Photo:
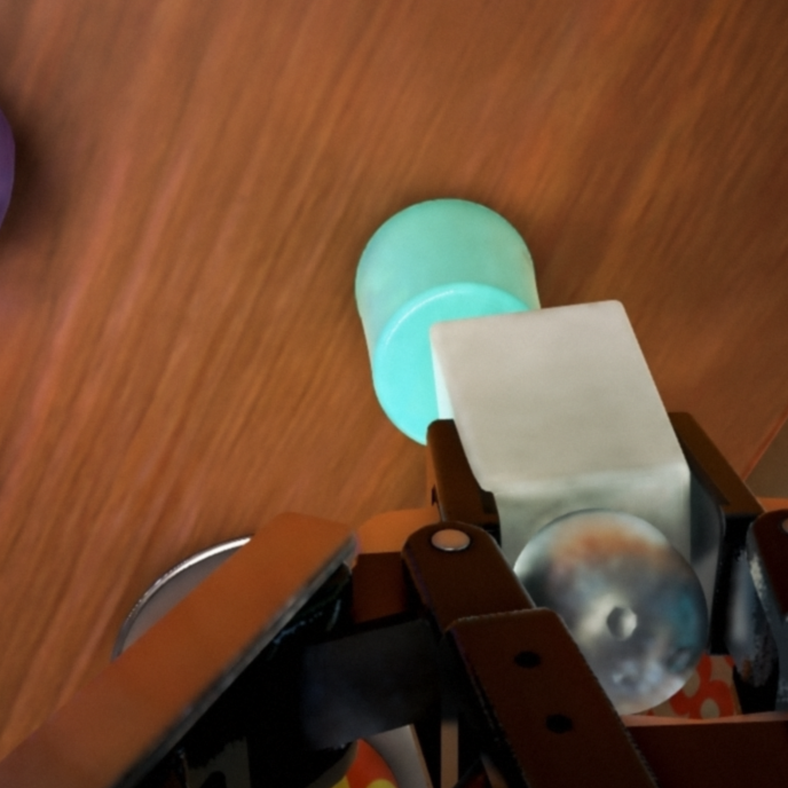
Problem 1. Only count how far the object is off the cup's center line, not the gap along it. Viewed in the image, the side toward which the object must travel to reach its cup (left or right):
Left
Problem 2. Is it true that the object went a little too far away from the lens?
No
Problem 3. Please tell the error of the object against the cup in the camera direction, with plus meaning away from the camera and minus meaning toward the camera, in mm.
-1 mm
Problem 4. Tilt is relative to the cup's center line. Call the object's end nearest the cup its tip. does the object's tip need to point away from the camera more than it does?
yes
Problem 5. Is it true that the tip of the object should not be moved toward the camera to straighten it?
Yes
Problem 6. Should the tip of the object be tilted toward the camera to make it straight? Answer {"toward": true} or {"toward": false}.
{"toward": false}
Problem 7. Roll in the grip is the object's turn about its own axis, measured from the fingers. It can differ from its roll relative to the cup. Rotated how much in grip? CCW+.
+6°
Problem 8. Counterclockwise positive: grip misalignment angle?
+6°
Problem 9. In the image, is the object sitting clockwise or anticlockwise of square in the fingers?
anticlockwise
